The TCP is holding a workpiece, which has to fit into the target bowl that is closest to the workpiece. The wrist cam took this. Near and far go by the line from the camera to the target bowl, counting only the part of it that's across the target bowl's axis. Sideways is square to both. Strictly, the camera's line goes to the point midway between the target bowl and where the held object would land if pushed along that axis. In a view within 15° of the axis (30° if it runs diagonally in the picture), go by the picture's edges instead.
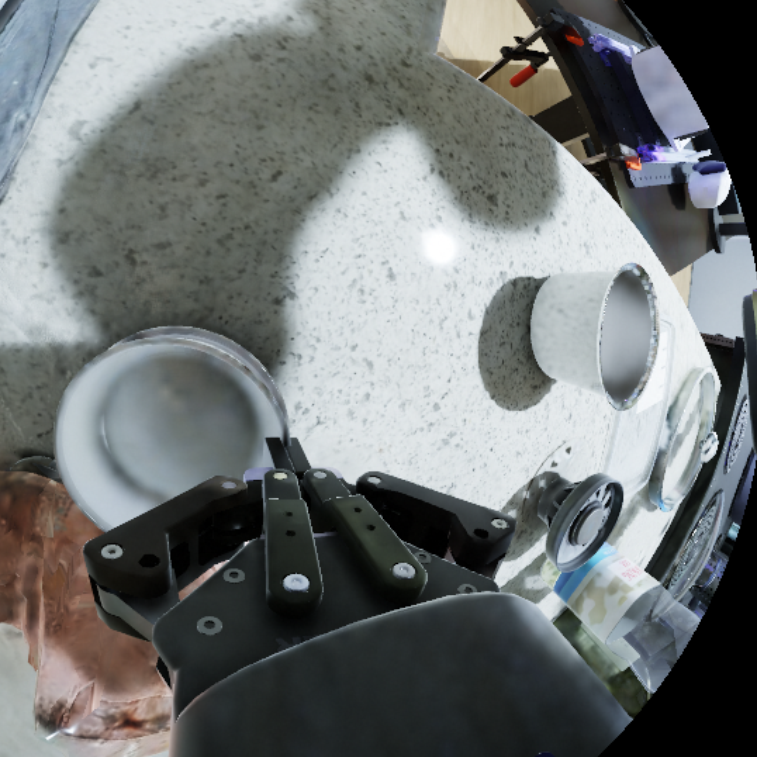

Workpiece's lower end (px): (179, 428)
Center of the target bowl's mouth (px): (177, 439)
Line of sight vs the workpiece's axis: 23°
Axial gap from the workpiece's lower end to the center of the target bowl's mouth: 12.9 mm
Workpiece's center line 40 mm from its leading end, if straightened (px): (167, 458)
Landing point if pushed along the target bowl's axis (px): (182, 421)
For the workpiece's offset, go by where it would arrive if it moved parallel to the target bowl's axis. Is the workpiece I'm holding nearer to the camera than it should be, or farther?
It's nearer than it should be.
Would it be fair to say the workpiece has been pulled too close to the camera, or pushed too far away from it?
pulled
